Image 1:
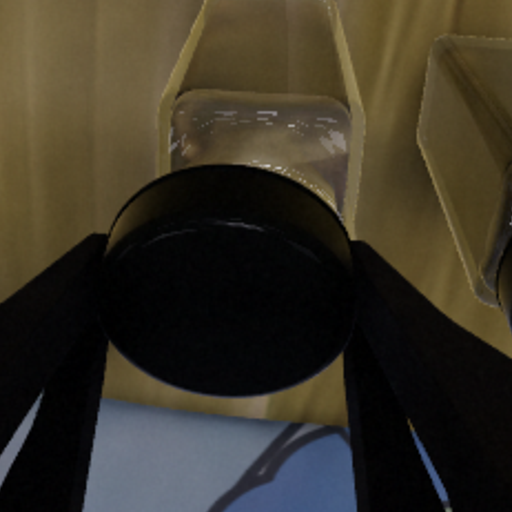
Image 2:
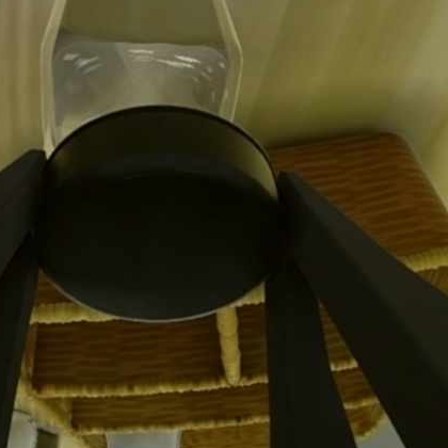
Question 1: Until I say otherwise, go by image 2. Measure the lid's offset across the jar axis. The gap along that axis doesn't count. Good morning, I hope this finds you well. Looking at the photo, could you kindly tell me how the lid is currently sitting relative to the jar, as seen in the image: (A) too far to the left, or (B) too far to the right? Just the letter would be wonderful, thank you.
B
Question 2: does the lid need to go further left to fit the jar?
yes
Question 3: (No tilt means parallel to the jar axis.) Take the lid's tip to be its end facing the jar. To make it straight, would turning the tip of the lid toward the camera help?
Yes
